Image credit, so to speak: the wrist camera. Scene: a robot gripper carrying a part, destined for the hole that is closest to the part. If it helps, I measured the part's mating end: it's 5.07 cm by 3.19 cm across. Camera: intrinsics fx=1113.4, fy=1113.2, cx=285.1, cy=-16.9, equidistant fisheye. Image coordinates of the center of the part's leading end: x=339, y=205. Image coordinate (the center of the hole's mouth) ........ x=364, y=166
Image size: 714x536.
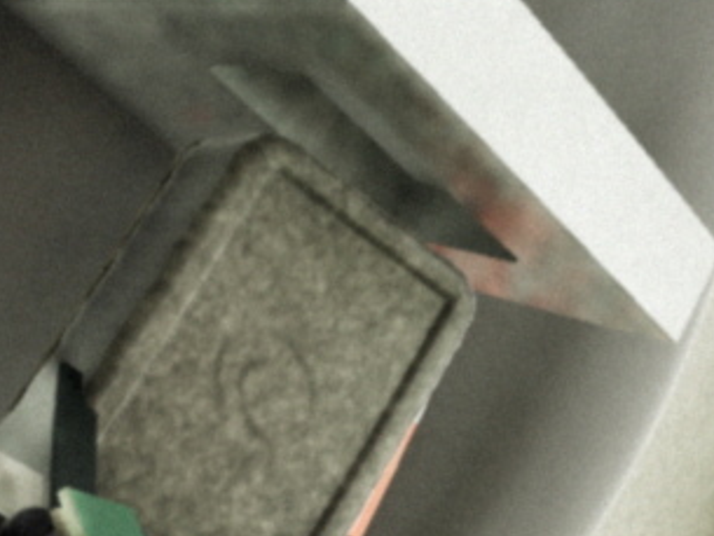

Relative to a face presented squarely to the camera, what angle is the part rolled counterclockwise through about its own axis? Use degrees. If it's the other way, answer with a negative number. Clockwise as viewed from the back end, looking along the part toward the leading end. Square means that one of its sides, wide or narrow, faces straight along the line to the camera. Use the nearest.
-25
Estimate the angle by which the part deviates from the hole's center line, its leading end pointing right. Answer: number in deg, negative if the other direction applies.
-1
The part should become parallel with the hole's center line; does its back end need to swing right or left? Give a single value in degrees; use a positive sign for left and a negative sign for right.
+1
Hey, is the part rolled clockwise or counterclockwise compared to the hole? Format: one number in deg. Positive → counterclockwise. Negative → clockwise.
+11
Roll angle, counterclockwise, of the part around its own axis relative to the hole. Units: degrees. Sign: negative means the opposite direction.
+11
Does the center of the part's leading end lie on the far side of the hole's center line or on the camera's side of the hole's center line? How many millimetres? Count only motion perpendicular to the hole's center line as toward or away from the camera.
Camera's side, 1.5 mm
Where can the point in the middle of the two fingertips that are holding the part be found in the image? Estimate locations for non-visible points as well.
x=171, y=488
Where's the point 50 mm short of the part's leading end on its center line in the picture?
x=181, y=462
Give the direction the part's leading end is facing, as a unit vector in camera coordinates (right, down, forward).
[0.51, -0.77, 0.39]
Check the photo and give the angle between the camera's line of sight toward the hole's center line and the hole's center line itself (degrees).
74°
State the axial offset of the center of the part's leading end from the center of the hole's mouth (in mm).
8.5 mm
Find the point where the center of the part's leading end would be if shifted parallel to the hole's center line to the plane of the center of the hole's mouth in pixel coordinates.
x=365, y=163
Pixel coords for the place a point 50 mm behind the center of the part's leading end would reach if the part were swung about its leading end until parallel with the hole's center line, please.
x=176, y=459
